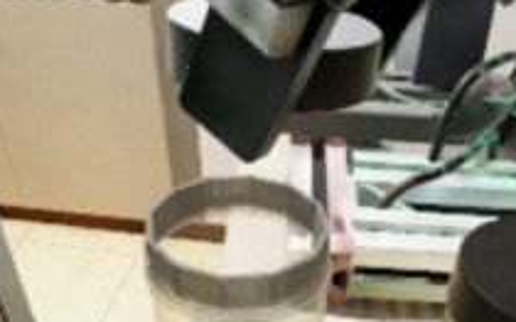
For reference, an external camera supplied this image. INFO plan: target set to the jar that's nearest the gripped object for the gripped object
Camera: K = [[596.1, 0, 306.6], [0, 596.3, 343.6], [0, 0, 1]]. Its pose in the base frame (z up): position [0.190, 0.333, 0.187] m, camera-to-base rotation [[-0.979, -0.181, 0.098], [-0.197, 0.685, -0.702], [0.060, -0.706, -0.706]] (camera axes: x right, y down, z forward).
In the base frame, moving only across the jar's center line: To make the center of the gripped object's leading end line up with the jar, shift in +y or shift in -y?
+y

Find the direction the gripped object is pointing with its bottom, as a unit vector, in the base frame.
[0.02, 0.09, -1.00]

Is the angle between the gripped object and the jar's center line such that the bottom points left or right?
Left

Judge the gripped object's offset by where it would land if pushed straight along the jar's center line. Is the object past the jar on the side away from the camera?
Yes

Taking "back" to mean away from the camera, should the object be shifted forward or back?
forward

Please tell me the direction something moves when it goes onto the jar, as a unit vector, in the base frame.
[0.00, 0.00, -1.00]

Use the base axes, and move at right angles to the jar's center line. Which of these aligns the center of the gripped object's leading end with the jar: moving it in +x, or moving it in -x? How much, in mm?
+x, 1 mm

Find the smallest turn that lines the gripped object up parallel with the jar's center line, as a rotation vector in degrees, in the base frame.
[-5, 1, 0]

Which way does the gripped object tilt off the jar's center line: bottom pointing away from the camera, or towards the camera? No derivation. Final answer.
Towards

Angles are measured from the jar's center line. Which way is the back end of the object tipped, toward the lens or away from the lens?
Away from the lens
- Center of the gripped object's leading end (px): (273, 76)
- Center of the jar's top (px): (239, 221)
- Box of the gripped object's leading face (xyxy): [169, 47, 374, 113]
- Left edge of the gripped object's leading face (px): (169, 67)
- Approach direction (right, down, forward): [-0.06, 0.71, 0.71]
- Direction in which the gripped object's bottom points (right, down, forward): [-0.10, 0.76, 0.64]
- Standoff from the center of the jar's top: 23 mm
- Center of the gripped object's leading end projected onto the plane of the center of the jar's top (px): (271, 163)
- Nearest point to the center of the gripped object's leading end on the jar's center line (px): (236, 127)
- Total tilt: 5.4 degrees
